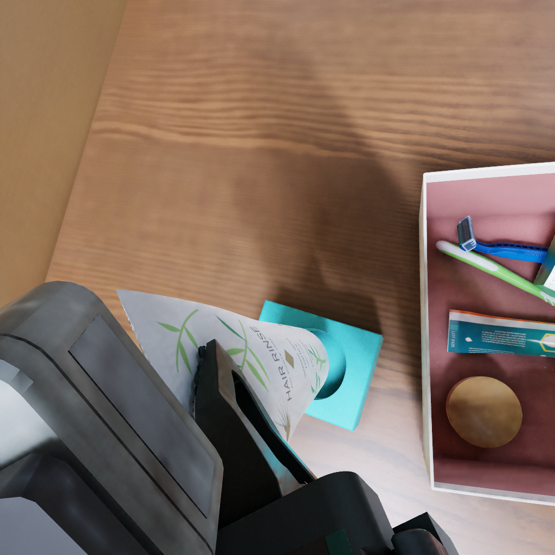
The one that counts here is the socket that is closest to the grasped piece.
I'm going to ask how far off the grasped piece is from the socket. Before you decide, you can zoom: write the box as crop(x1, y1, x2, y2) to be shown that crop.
crop(180, 270, 360, 450)
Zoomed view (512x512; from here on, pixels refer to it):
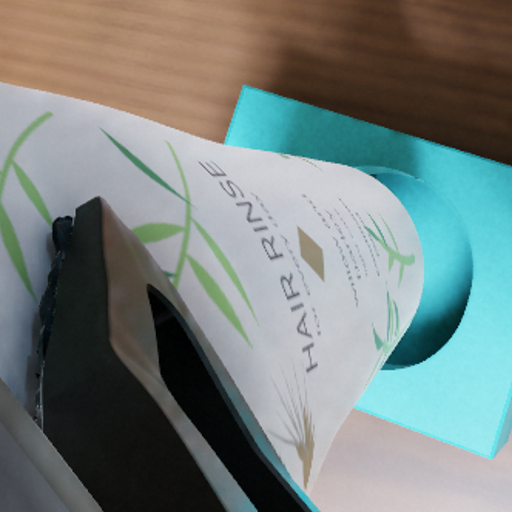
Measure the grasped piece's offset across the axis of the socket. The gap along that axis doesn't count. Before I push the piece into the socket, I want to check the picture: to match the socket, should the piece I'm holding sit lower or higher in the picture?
higher
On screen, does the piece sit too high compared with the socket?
No
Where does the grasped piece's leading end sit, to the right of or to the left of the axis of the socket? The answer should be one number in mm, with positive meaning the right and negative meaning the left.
-6.9
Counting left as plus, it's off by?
6.9 mm
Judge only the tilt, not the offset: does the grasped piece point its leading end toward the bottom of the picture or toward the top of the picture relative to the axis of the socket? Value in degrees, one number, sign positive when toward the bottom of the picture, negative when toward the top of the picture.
-5
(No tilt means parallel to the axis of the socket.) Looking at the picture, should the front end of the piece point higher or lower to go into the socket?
lower
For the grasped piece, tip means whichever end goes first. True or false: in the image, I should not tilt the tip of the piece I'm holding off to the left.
True
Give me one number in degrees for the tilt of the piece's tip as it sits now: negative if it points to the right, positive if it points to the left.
+3°
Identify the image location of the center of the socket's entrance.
(376, 266)
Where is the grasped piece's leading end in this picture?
(321, 267)
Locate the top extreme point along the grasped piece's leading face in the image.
(319, 162)
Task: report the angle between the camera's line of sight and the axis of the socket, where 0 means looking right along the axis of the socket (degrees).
11°
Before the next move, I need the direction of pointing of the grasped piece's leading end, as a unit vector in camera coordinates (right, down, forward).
[0.22, 0.12, 0.97]
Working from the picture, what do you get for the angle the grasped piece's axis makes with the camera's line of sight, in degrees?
11°
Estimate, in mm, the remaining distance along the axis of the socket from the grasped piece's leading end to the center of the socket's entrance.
Hard to tell when looking along the axis: about 11 to 46 mm. A look from the side would settle it.
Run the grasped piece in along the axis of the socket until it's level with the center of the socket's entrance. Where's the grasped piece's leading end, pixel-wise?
(349, 269)
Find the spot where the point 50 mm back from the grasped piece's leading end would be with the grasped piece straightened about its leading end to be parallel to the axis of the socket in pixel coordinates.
(264, 263)
